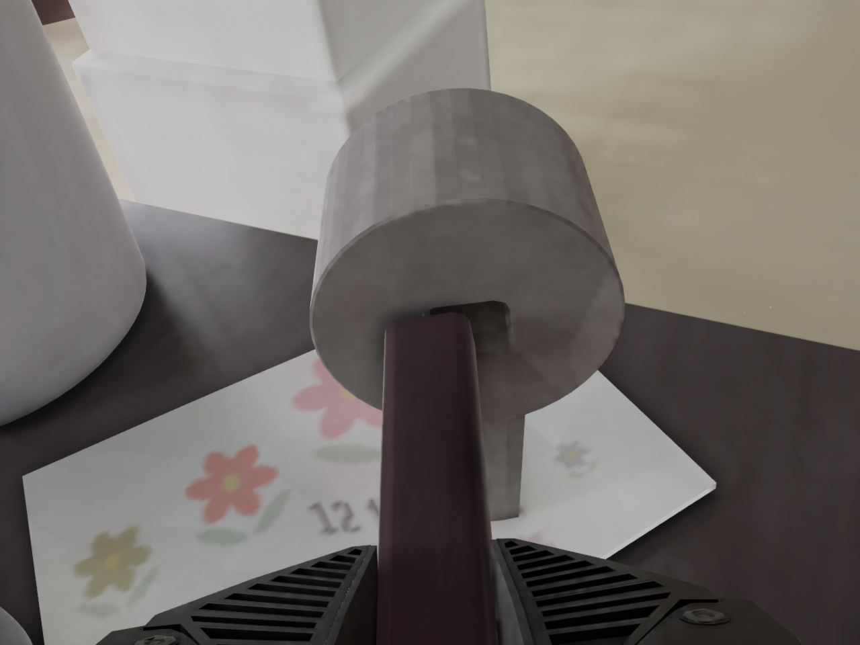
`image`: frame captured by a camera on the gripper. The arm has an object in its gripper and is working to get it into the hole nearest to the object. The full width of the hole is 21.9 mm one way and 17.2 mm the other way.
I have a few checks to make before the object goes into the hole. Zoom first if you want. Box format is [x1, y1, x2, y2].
[240, 220, 640, 620]
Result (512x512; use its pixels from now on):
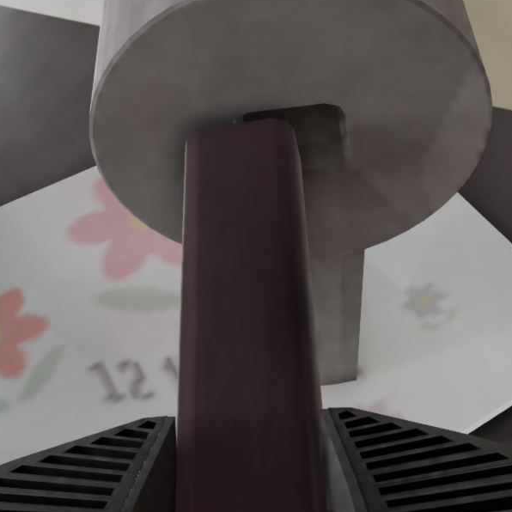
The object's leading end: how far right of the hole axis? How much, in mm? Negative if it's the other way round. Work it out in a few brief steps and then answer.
Leading end at (243, 153), hole at (290, 140)
Gap along the axis ≈ 2.5 mm
Pushed straight in, it lands at (243, 144)
Its miss has a component of 47.7 px left
Scale that way ≈ 5.22 px/mm
Offset = 47.7 / 5.22 = 9.1 mm
Answer: -9.1
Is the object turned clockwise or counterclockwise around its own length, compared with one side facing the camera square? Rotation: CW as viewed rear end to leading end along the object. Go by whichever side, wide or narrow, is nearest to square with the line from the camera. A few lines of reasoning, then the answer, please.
Across its leading end, its midline runs from (190, 161) to (297, 145)
Square to the camera, that would run from (189, 155) to (298, 152)
So it's rolled about 10° counterclockwise
Answer: Counterclockwise
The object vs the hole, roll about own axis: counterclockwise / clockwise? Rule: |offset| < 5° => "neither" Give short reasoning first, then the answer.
Across its leading end, its midline runs from (190, 161) to (297, 145)
Matched to the hole, that would run from (189, 159) to (297, 147)
So it's rolled about 3° counterclockwise
Answer: neither
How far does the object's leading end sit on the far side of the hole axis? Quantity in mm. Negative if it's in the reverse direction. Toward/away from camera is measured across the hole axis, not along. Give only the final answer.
0.1
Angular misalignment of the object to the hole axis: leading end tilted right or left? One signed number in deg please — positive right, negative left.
1
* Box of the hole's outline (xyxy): [230, 103, 349, 175]
